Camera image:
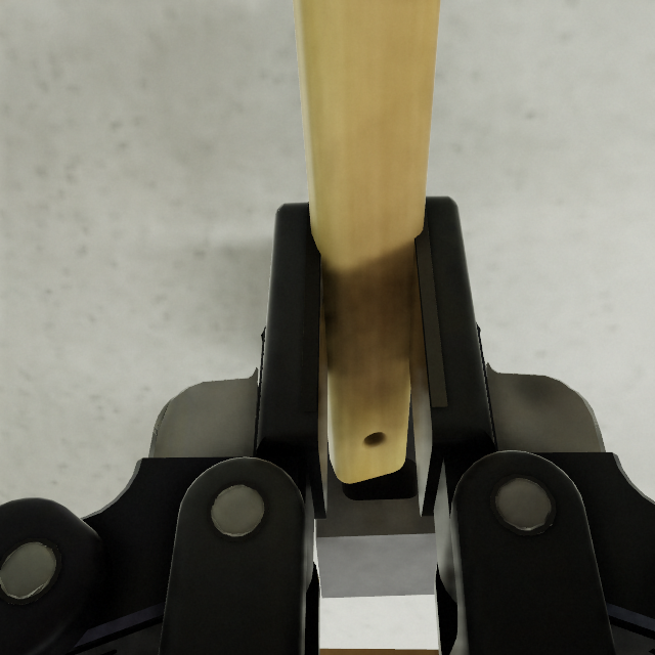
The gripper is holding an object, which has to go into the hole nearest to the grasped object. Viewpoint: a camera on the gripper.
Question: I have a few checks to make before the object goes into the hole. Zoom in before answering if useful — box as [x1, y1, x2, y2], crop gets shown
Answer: [250, 270, 550, 570]
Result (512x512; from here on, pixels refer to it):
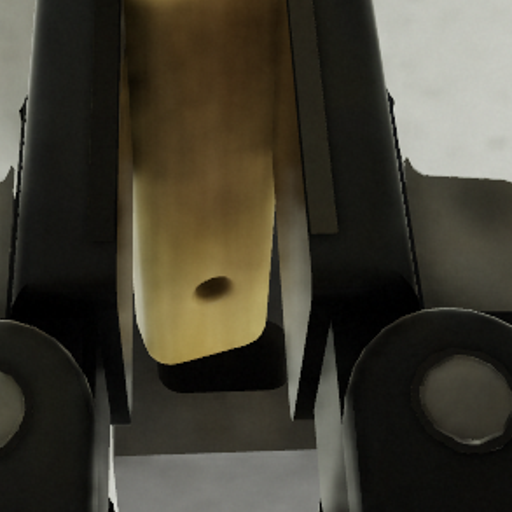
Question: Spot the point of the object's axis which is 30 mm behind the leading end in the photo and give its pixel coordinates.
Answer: (200, 141)
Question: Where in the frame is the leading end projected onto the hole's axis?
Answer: (224, 331)
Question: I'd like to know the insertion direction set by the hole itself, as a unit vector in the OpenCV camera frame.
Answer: [0.04, 0.71, 0.70]
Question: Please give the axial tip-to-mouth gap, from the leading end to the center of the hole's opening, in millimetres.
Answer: 4.7 mm
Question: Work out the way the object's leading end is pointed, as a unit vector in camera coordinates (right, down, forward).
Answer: [0.04, 0.71, 0.70]
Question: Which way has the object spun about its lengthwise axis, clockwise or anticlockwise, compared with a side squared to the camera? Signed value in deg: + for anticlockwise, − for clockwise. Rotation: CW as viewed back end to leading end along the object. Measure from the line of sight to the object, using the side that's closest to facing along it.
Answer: 18
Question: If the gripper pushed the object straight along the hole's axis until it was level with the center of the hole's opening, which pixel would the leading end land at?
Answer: (200, 357)
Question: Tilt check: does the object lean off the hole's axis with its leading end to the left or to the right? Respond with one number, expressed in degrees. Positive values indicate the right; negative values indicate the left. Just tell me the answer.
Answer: 0
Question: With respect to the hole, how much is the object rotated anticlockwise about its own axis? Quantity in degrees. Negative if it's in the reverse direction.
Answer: 15
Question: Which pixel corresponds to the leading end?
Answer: (200, 333)
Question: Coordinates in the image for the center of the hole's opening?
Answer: (223, 355)
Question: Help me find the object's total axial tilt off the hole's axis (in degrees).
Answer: 0°
